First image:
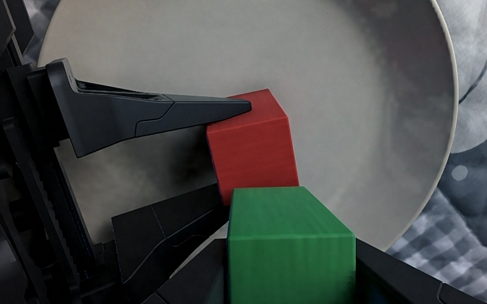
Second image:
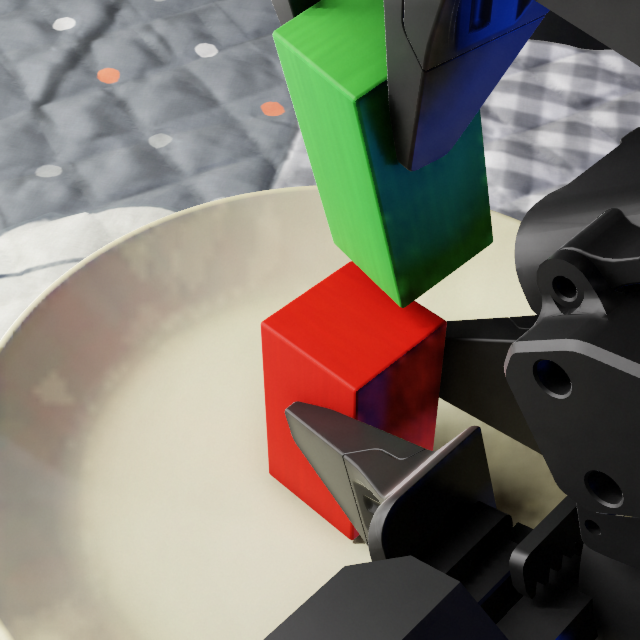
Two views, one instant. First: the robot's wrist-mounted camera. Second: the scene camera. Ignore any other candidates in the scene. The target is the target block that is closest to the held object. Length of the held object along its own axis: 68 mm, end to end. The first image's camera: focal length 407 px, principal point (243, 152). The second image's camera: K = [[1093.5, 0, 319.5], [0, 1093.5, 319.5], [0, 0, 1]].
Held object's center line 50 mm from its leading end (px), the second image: (382, 93)
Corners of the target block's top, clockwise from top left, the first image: (204, 132), (288, 115), (301, 191), (222, 207)
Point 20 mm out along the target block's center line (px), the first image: (259, 184)
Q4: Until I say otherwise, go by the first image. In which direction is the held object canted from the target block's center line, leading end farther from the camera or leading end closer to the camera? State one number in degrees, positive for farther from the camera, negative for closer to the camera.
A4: 15.9
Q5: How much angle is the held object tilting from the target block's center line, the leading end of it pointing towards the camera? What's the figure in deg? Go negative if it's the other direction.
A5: -15.9
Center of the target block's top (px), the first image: (254, 163)
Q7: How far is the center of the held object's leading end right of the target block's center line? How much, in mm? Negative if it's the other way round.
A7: 0.7
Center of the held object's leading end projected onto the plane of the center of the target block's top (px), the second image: (409, 275)
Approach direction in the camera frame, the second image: [-0.01, 0.71, 0.70]
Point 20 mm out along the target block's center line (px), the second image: (356, 257)
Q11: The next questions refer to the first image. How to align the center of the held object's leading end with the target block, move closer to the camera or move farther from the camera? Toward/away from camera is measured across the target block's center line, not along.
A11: Closer
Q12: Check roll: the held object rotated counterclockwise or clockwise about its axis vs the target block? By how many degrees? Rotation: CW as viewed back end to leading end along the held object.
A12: Clockwise, 10.2 degrees
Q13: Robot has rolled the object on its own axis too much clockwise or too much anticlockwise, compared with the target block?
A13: clockwise
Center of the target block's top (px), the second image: (353, 320)
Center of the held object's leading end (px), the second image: (412, 243)
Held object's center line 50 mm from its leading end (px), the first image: (283, 270)
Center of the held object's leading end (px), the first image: (269, 223)
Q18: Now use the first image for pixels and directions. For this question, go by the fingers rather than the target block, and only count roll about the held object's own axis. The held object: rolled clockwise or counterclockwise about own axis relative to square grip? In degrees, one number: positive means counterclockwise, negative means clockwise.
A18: -0.5
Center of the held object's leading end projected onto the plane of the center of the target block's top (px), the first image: (266, 210)
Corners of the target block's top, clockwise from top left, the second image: (257, 320), (351, 257), (449, 320), (356, 392)
